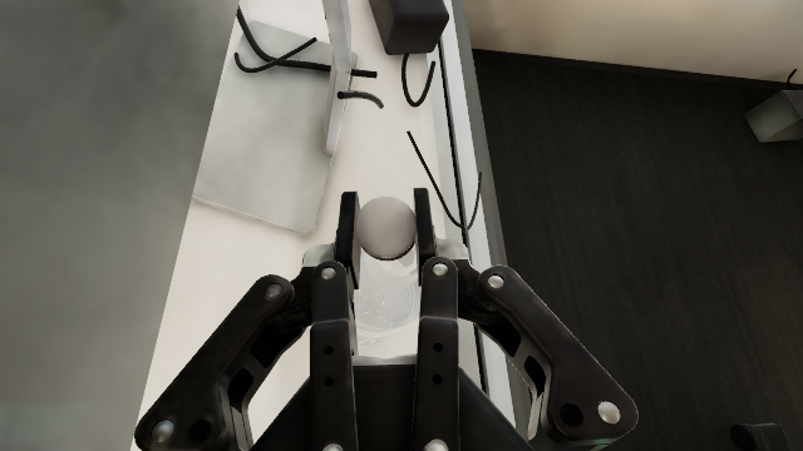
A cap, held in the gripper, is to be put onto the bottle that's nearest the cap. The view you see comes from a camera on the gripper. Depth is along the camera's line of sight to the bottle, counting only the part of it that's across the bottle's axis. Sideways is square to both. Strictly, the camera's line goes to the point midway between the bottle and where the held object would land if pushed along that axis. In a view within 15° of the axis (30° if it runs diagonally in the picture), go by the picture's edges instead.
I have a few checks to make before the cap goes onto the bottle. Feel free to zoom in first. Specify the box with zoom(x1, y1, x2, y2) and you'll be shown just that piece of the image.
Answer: zoom(310, 180, 440, 310)
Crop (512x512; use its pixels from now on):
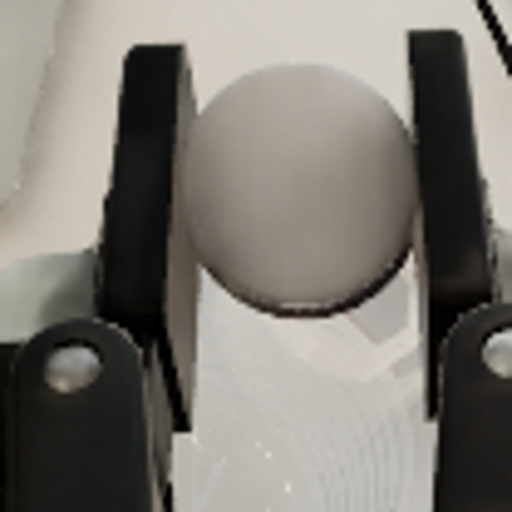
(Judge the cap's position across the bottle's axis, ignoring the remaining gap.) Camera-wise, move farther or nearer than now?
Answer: Nearer
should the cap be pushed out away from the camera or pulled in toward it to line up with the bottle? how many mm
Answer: pulled in toward the camera, 1 mm
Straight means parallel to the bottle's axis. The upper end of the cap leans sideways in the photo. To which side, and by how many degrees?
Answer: Left, 4°
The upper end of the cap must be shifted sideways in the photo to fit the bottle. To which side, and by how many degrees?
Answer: Right, 4°
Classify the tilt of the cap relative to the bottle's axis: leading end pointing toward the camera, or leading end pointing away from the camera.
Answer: Away
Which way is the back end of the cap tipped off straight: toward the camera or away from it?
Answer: The back end is tipped toward the camera.
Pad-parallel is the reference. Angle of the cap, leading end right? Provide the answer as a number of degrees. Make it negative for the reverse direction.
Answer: 0
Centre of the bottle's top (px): (362, 268)
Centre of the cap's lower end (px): (303, 199)
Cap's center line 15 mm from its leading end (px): (298, 182)
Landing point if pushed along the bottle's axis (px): (294, 219)
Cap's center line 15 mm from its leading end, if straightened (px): (328, 148)
